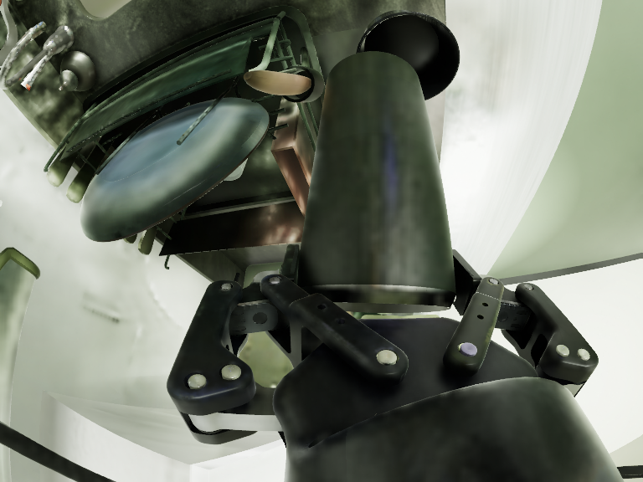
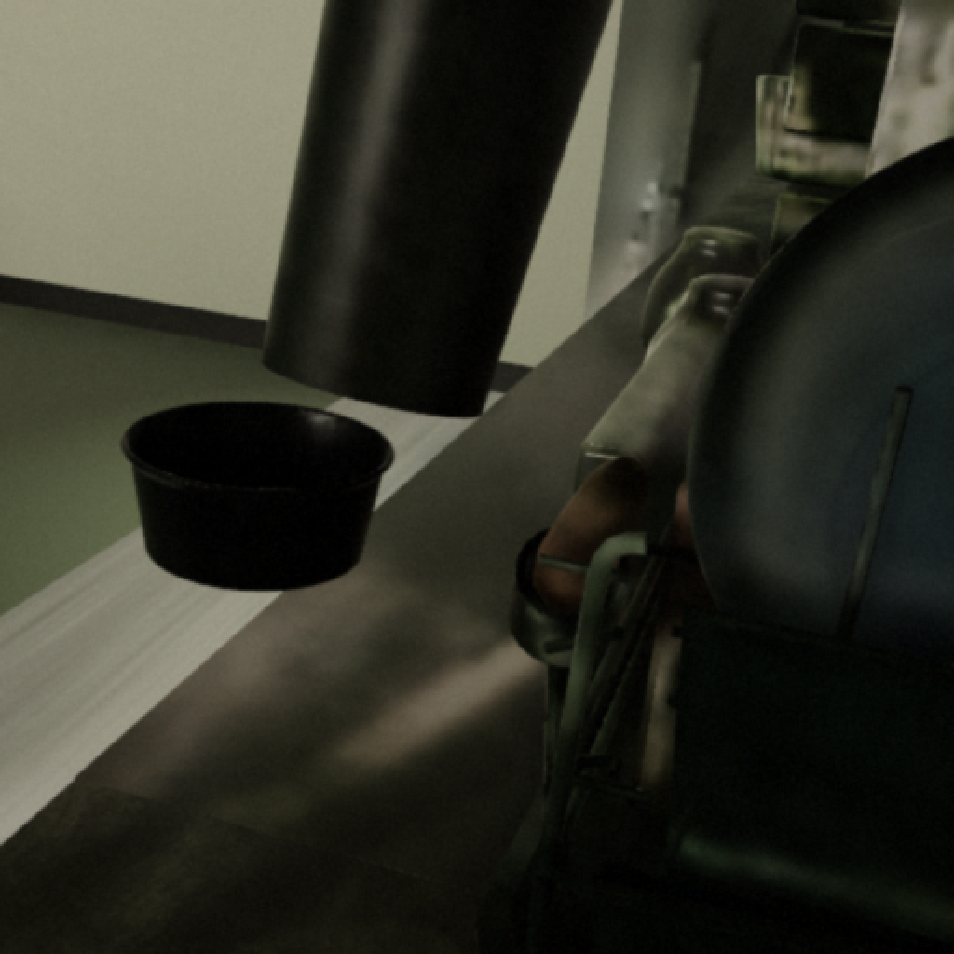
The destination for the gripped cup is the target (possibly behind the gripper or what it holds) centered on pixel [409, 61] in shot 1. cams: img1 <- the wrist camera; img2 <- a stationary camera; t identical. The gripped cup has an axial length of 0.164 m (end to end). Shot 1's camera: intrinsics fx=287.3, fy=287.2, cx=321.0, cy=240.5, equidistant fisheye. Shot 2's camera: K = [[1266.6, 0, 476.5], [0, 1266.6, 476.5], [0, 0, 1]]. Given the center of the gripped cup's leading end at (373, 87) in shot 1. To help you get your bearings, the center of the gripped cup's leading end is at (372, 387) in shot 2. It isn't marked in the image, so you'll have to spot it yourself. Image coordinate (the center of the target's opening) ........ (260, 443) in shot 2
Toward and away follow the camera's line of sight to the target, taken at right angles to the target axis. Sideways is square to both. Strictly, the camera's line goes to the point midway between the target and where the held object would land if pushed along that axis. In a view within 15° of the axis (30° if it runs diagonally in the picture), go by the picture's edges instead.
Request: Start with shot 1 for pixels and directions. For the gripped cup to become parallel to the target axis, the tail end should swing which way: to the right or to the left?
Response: Right
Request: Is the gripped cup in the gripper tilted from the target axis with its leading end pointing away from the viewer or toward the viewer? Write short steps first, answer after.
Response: Leading end at (373, 87)
50 mm back along its center line: (375, 137)
If it were straight, that would be at (381, 126)
The difference has a component of 10.7 px away from the viewer
At about 1.21 px/mm, that's 10.7 / 1.21 = 8.8 mm
Its tail end leans asin(8.8 / 50) = 10° that way, so its leading end points toward the viewer
Answer: Toward
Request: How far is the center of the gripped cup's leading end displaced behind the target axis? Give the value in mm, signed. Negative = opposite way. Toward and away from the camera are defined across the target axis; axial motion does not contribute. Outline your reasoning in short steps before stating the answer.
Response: Shot 1: leading end at (373, 87), target at (409, 61)
Shot 2: leading end at (372, 387), target at (260, 443)
Let g be the gap along the axis, d the offset away from shot 1's camera, and s the offset to the right in shot 1
s ≈ -34.5 mm
In shot 1 it looks 6.6 mm out along the axis: 0.46 g + 0.88 d + 0.14 s = 6.6
In shot 2 it looks 18.7 mm out along the axis: 0.94 g + 0.33 d + 0.08 s = 18.7
Solving: g = 22.4 mm, d = 1.3 mm
Answer: 1.3
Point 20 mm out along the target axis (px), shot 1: (415, 72)
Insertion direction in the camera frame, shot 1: [0.02, -0.86, 0.50]
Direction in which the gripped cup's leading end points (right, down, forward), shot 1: [0.06, -0.95, 0.30]
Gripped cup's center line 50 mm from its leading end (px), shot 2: (409, 229)
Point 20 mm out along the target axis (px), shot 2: (262, 383)
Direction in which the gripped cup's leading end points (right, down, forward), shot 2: [-0.24, 0.95, 0.18]
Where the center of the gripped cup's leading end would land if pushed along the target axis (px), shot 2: (368, 453)
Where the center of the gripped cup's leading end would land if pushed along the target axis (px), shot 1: (370, 75)
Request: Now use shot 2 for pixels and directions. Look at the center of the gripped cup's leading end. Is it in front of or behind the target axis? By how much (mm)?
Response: In front, 5.0 mm
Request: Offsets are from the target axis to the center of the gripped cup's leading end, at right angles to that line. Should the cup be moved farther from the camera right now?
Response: Yes
